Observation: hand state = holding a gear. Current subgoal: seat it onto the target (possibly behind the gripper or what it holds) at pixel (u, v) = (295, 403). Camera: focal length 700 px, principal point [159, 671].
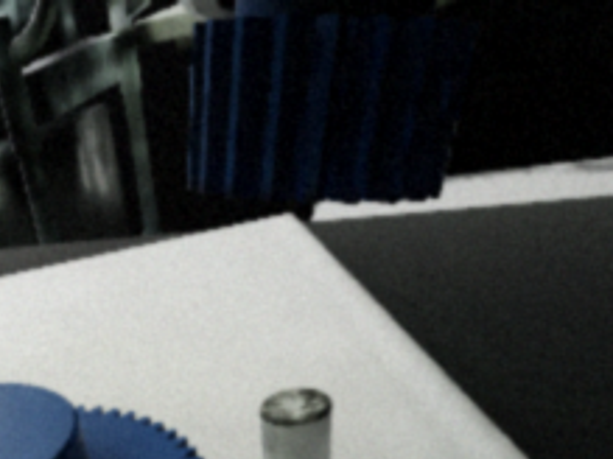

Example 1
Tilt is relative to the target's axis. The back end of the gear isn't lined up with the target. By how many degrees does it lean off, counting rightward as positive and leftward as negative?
+9°
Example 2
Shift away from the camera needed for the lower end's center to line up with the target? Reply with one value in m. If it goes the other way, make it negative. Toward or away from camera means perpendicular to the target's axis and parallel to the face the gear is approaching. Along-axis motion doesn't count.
-0.0009
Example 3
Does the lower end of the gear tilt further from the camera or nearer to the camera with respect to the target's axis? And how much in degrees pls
Nearer, 8°
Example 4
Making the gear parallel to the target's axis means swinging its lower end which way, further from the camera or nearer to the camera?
Further
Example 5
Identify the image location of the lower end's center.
[311, 189]
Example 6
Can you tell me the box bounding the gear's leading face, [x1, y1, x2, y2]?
[187, 178, 440, 204]
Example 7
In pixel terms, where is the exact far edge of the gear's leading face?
[307, 178]
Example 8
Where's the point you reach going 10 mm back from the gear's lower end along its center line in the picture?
[330, 34]
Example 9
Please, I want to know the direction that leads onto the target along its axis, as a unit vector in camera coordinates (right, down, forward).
[0.16, 0.68, 0.71]
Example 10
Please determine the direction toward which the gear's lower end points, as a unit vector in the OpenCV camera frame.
[-0.01, 0.77, 0.64]
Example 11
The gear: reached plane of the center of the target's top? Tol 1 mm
No
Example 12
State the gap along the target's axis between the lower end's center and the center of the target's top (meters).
0.0189 m
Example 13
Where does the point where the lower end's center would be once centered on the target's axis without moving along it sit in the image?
[289, 195]
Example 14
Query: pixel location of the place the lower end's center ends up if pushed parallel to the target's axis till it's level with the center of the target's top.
[313, 398]
